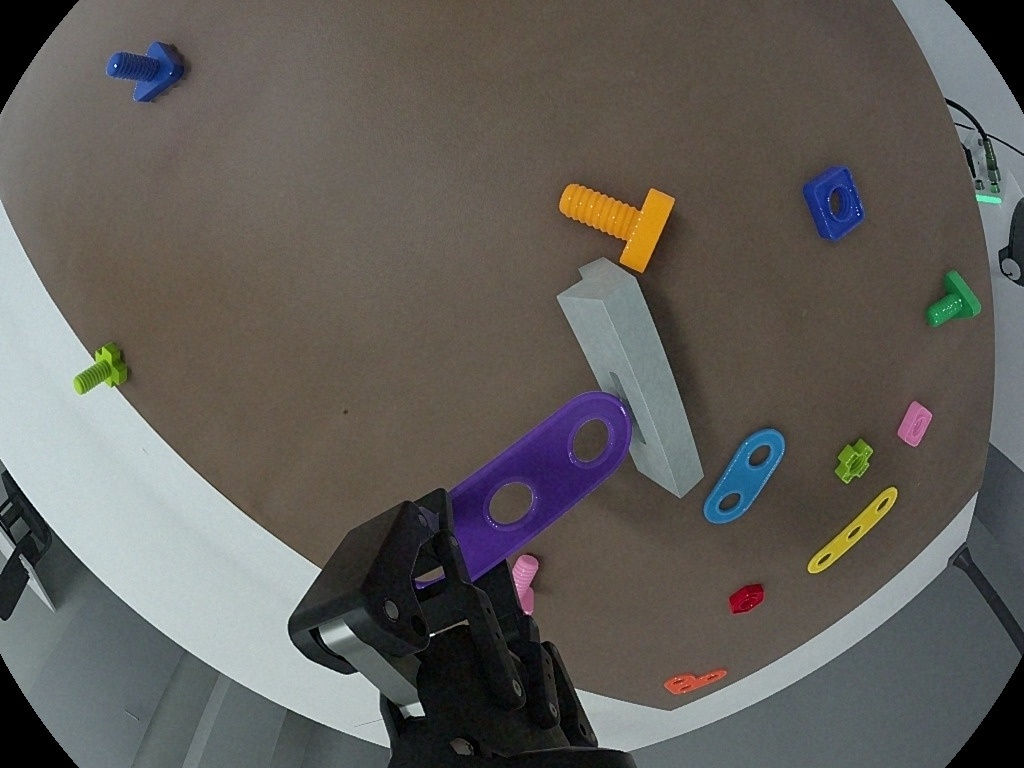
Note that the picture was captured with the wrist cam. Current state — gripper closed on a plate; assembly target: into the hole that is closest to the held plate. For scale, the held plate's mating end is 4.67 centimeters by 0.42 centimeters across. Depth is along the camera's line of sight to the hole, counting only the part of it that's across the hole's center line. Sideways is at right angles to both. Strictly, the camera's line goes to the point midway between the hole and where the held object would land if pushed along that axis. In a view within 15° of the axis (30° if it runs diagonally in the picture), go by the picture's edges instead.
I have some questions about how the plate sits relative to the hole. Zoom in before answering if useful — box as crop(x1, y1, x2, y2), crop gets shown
crop(400, 330, 680, 610)
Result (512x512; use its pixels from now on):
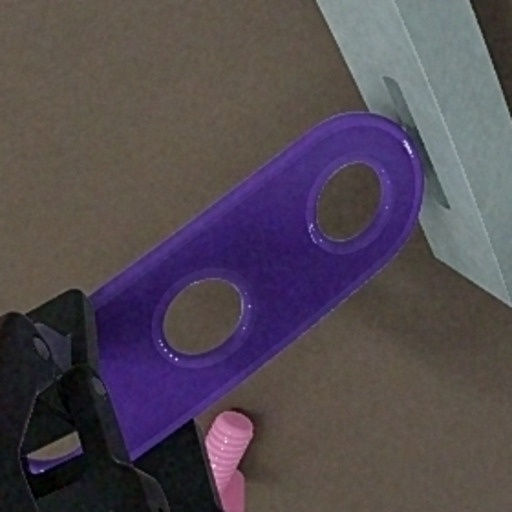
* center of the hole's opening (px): [418, 146]
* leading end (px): [415, 147]
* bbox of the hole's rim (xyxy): [380, 73, 452, 211]
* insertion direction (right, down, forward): [0.81, -0.56, 0.17]
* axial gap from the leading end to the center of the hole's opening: 1.0 mm
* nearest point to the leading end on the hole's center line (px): [416, 148]
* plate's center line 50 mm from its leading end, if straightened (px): [281, 252]
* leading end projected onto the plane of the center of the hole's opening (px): [417, 145]

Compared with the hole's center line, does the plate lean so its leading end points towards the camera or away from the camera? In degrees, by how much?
away, 2°

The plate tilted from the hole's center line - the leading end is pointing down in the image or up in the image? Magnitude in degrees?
up, 1°

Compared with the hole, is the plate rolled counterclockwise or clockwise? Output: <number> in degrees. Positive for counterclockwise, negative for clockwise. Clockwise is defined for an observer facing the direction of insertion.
1
